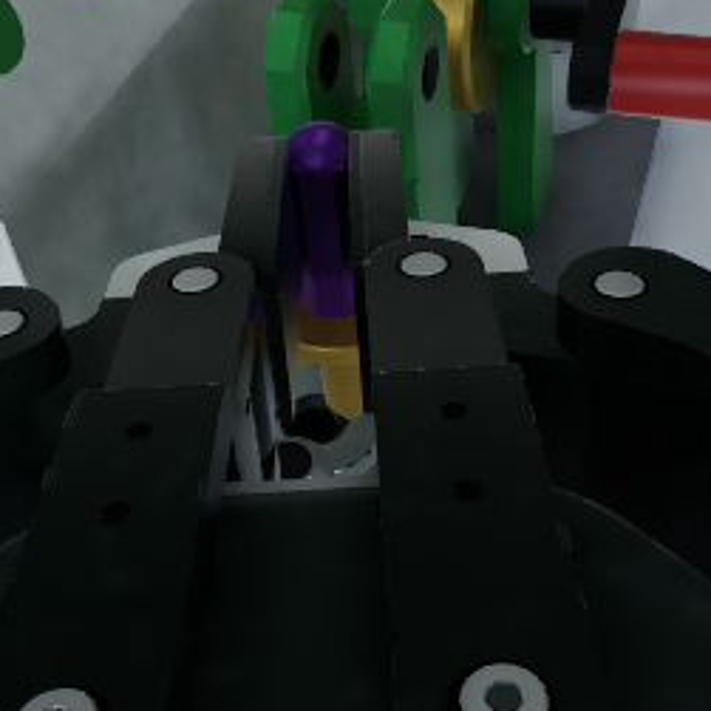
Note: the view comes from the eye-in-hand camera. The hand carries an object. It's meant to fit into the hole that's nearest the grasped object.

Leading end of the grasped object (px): x=350, y=407
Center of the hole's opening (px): x=314, y=419
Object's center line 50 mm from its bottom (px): x=322, y=177
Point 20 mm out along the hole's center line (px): x=300, y=342
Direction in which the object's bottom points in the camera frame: [0.07, 0.71, 0.70]
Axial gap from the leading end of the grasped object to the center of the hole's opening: 11.4 mm
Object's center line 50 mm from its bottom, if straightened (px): x=315, y=170
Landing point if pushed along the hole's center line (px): x=356, y=450
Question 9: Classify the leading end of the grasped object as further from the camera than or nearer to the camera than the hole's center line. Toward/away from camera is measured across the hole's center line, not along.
Nearer
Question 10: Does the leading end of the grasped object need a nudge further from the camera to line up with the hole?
Yes
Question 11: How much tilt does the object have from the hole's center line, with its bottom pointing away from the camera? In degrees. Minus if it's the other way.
2
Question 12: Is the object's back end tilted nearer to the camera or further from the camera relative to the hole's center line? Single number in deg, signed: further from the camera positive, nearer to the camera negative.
-2
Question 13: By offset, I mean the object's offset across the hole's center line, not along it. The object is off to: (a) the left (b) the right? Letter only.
b
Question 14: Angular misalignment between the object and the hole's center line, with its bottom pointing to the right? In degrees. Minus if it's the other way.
-1
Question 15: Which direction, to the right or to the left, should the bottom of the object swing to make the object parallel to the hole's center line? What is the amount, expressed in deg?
Right, 1°
